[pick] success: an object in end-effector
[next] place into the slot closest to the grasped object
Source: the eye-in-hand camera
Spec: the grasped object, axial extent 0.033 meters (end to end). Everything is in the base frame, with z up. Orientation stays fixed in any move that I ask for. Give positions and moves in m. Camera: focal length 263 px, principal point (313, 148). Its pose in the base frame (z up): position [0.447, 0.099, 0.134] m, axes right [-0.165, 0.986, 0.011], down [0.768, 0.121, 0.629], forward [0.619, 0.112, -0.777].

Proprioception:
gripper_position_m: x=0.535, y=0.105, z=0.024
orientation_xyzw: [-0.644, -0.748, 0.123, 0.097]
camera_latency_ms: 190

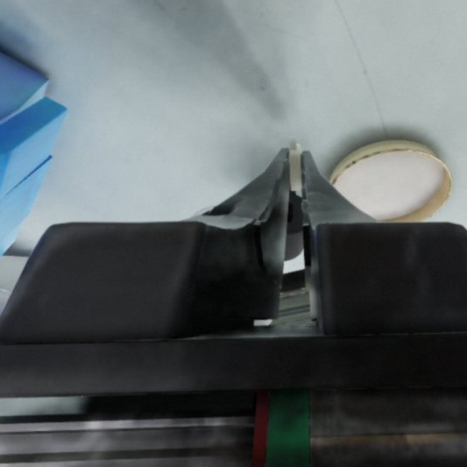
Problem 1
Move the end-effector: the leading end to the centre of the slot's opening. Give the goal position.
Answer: x=0.557, y=0.102, z=0.026
